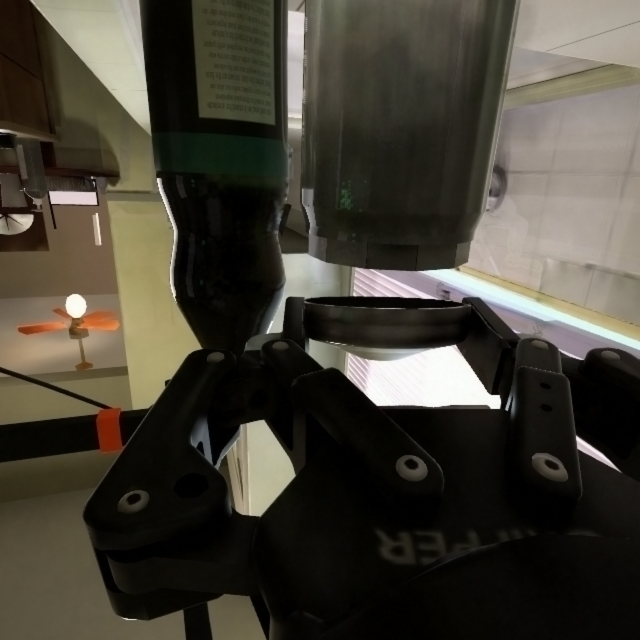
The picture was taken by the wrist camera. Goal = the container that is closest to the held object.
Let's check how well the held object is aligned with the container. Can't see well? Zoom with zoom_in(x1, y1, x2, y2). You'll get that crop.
zoom_in(260, 170, 570, 480)
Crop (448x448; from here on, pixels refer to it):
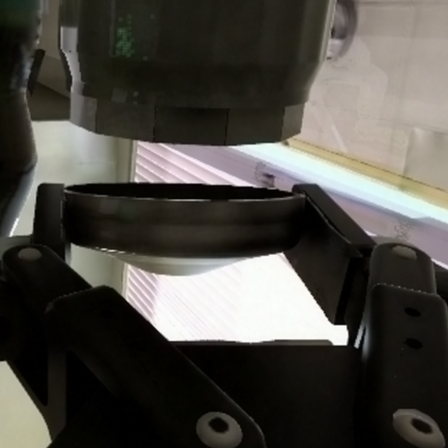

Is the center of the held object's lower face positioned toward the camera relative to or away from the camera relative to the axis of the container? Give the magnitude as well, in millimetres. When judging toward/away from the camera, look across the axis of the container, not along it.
Can't tell exactly from this view: probably between 8.0 mm toward and 2.0 mm away. A closer look or another angle would help.

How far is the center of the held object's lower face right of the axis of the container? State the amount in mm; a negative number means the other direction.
0.4

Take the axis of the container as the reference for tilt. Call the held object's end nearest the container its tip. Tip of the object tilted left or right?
Left

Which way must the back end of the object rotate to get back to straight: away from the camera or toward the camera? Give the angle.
Away from the camera, 12°

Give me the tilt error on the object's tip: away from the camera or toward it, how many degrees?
Away from the camera, 12°
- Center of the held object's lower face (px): (177, 189)
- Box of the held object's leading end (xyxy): [56, 182, 305, 201]
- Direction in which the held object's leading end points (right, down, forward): [0.02, -0.99, -0.12]
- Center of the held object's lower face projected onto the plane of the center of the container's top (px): (182, 125)
